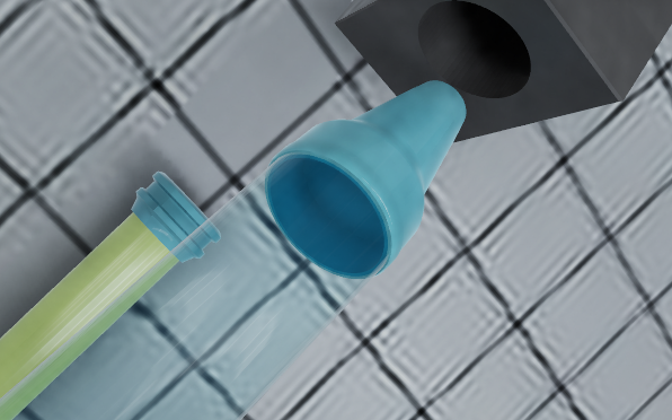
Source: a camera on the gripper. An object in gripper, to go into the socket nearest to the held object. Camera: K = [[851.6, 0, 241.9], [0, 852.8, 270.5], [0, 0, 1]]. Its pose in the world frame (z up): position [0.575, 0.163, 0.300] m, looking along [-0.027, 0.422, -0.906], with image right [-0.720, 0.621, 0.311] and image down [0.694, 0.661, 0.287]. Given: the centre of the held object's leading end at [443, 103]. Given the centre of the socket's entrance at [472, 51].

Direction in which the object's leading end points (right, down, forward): [0.63, -0.59, 0.50]
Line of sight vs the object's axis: 43 deg
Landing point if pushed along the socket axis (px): [466, 70]
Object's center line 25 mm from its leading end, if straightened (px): [384, 183]
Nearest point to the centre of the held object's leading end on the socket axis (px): [447, 85]
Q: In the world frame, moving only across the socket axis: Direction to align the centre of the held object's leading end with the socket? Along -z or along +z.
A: +z
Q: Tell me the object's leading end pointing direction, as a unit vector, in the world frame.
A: [-0.88, 0.21, -0.43]
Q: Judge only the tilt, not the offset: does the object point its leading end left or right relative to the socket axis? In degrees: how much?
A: 7 deg right
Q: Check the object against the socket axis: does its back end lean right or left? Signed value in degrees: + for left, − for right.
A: 7
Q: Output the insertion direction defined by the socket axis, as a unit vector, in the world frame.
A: [-0.94, 0.00, -0.33]
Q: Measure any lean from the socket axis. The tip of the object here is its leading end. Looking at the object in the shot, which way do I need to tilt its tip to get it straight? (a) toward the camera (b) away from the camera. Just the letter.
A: a
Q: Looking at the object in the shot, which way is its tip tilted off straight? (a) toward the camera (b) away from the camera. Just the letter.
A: b
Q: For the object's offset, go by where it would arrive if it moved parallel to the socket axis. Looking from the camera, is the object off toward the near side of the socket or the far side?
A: Far side
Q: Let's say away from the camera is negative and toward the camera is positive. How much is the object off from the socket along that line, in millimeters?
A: -6.5 mm
